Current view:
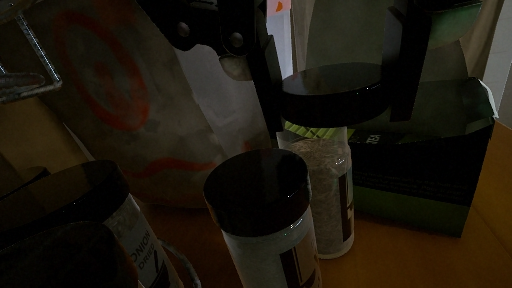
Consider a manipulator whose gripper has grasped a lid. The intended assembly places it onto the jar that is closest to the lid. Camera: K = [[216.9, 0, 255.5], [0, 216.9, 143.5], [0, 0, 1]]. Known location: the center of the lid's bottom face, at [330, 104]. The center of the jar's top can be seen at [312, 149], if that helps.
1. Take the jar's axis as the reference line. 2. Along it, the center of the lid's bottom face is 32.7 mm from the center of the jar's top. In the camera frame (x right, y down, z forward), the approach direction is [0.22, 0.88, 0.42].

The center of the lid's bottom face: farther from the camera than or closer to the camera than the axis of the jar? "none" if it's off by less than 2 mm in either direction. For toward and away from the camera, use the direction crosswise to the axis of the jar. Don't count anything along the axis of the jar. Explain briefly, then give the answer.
Leading end at [330, 104], jar at [312, 149]
Gap along the axis ≈ 32.7 mm
Pushed straight on, it lands at [335, 165]
Its miss has a component of 17.9 px closer to the camera
Scale that way ≈ 0.92 px/mm
Offset = 17.9 / 0.92 = 19.5 mm
So: Closer
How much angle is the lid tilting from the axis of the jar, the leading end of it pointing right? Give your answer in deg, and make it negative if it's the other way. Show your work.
Leading end at [330, 104]
10 mm back along its center line: [329, 82]
If it were straight, that would be at [329, 82]
The difference has a component of 0.6 px right
At about 2.48 px/mm, that's 0.6 / 2.48 = 0.2 mm
Its top leans asin(0.2 / 10) = 1° that way, so its leading end points left
So: -1
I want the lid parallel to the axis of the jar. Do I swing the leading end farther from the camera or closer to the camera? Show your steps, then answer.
If it were straight, the lid would be seen about 72° from end-on
It's seen about 68° from end-on
Its top leans 72 - 68 = 4° closer to the camera, so its leading end points farther from the camera
So: Closer
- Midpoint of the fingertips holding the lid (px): [331, 117]
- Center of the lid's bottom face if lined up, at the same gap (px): [306, 96]
